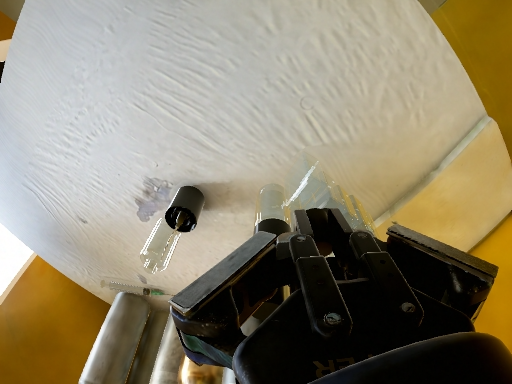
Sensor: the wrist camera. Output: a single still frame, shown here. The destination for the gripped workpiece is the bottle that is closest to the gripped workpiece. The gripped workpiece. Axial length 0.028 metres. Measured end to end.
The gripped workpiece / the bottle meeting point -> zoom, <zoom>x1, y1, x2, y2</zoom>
<zoom>260, 170, 360, 270</zoom>
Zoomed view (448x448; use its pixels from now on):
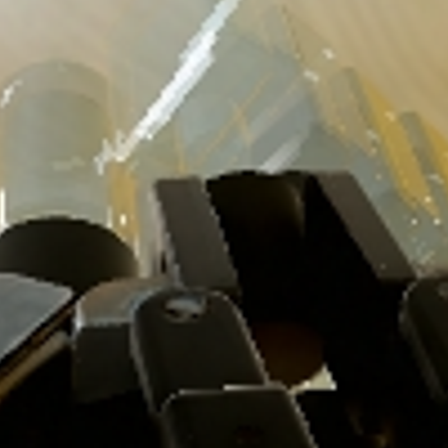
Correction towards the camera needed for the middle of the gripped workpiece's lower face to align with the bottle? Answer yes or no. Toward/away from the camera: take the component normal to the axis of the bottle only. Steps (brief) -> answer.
Leading end at (239, 213), bottle at (216, 160)
Gap along the axis ≈ 20.3 mm
Pushed straight on, it lands at (223, 140)
Its miss has a component of 18.3 px towards the camera
Scale that way ≈ 4.89 px/mm
Offset = 18.3 / 4.89 = 3.7 mm
=> No
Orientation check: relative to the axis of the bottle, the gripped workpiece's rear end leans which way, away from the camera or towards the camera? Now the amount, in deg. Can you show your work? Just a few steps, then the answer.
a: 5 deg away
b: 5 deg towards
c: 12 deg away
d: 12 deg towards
Leading end at (239, 213)
20 mm back along its center line: (257, 318)
If it were straight, that would be at (256, 299)
The difference has a component of 21.4 px away from the camera
At about 5.19 px/mm, that's 21.4 / 5.19 = 4.1 mm
Its rear end leans asin(4.1 / 20) = 12° that way, so its leading end points towards the camera
=> c
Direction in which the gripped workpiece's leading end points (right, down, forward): [0.01, -0.68, 0.73]
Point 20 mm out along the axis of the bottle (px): (230, 233)
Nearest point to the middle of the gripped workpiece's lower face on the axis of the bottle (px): (230, 234)
